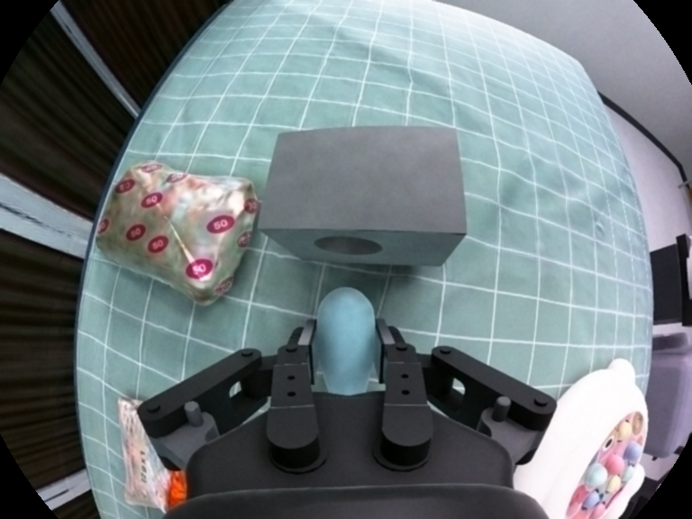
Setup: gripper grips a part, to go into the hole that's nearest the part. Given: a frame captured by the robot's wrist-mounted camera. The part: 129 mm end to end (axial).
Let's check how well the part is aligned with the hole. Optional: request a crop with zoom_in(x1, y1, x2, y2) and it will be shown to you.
zoom_in(180, 110, 450, 380)
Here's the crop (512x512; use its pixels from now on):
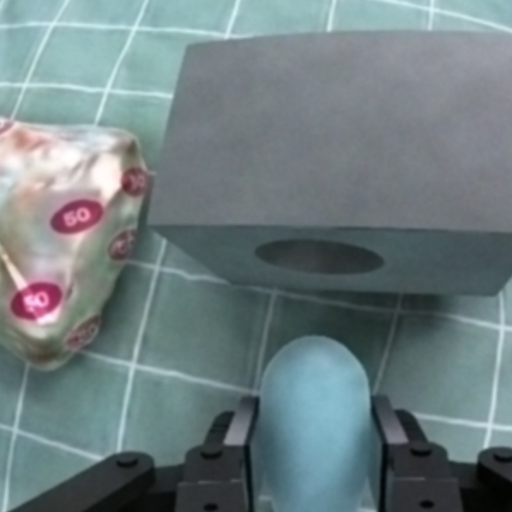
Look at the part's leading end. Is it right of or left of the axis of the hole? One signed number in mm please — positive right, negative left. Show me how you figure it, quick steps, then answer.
Leading end at (313, 336), hole at (319, 259)
Gap along the axis ≈ 21.5 mm
Pushed straight in, it lands at (319, 263)
Its miss has a component of 0.5 px right
Scale that way ≈ 3.46 px/mm
Offset = 0.5 / 3.46 = 0.1 mm
So: 0.1
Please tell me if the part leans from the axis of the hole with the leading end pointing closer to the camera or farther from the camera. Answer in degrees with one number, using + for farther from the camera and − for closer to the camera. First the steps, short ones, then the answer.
If it were straight, the part would be seen about 83° from end-on
It's seen about 86° from end-on
Its back end leans 86 - 83 = 3° farther from the camera, so its leading end points closer to the camera
So: -3
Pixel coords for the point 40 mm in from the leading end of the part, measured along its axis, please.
(316, 474)
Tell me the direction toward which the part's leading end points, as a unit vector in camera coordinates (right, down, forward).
[-0.02, -0.99, 0.17]
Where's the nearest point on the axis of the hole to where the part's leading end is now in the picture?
(313, 333)
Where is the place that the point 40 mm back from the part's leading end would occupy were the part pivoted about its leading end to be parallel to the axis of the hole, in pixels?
(301, 474)
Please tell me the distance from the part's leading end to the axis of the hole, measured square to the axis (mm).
5.2 mm
